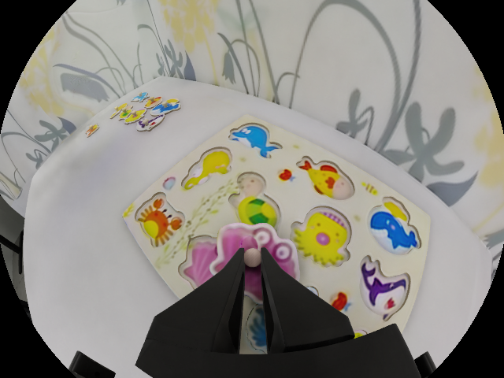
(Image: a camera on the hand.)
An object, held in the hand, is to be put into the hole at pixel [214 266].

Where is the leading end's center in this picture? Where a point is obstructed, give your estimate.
(255, 260)
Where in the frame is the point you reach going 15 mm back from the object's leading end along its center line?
(256, 264)
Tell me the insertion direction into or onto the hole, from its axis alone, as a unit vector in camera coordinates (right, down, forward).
[0.04, 0.58, 0.82]
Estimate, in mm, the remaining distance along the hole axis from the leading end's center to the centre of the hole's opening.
Hard to tell from this far: probably 12 to 28 mm. A closer look would help.
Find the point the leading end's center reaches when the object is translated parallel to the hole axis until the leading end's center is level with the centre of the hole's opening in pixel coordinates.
(256, 265)
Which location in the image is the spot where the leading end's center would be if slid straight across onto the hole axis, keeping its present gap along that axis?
(208, 261)
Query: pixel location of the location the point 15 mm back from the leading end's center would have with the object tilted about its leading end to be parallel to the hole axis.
(255, 255)
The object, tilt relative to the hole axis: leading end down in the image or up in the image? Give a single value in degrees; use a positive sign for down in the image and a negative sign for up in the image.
-20
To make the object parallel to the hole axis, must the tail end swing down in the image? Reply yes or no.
No
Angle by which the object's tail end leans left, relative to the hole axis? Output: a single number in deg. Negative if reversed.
-3
